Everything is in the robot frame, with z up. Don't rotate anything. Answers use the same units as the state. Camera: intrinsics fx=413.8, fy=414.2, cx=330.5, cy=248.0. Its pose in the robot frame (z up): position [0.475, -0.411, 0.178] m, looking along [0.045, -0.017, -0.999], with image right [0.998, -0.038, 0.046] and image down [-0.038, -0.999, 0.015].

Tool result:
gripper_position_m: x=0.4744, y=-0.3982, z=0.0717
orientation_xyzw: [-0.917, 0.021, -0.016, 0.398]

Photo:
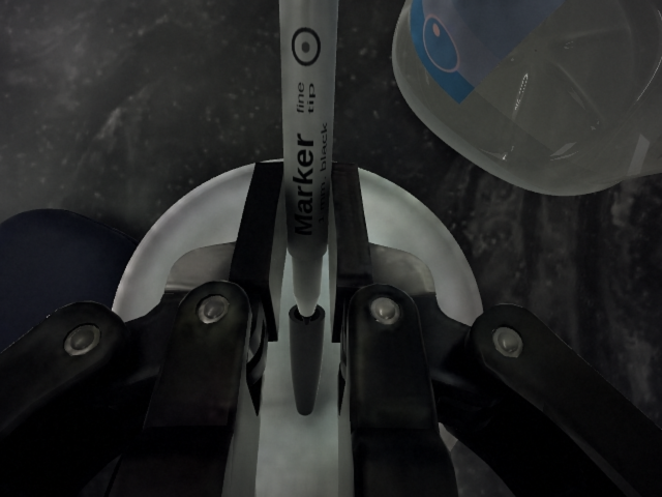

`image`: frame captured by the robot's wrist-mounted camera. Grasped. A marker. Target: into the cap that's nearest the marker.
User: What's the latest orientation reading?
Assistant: [-0.917, 0.021, -0.016, 0.398]
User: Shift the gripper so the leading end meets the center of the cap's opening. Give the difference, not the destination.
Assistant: x=0.0000, y=0.0018, z=-0.0100
